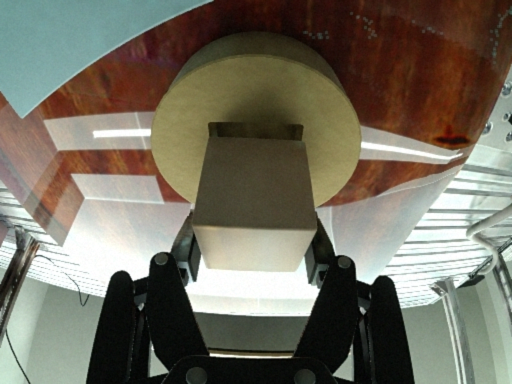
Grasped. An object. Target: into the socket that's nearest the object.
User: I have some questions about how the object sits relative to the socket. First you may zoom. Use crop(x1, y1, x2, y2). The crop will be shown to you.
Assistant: crop(130, 80, 320, 270)
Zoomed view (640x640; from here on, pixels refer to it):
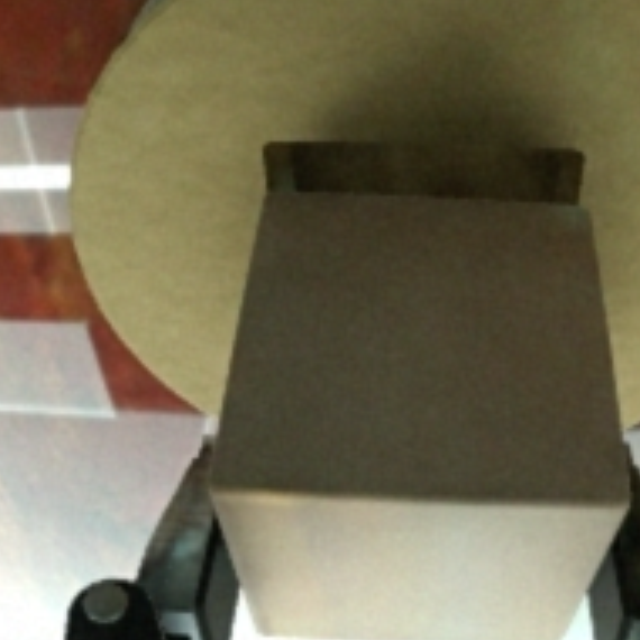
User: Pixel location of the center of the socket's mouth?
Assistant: [421, 265]
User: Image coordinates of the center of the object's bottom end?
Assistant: [421, 302]
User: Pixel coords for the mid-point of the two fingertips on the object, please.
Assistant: [416, 465]
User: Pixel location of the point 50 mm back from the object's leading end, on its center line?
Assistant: [414, 536]
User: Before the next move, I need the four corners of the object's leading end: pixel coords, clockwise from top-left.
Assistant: [263, 187], [591, 202], [544, 394], [287, 384]
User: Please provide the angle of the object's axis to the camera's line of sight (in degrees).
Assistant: 48.0°
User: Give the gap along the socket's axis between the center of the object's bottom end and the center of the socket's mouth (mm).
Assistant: 7.0 mm
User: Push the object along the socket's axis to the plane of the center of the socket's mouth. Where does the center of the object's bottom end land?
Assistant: [422, 278]
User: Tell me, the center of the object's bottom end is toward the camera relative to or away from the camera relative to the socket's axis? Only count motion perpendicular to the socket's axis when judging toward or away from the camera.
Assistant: away
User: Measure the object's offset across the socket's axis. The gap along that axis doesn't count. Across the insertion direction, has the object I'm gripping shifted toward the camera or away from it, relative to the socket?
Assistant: It has shifted away from the camera.
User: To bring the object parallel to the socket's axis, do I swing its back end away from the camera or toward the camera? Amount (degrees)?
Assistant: toward, 4.3°
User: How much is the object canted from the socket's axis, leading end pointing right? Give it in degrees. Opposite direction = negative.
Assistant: -0.6
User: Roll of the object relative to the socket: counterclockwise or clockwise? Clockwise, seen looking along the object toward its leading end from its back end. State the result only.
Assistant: clockwise
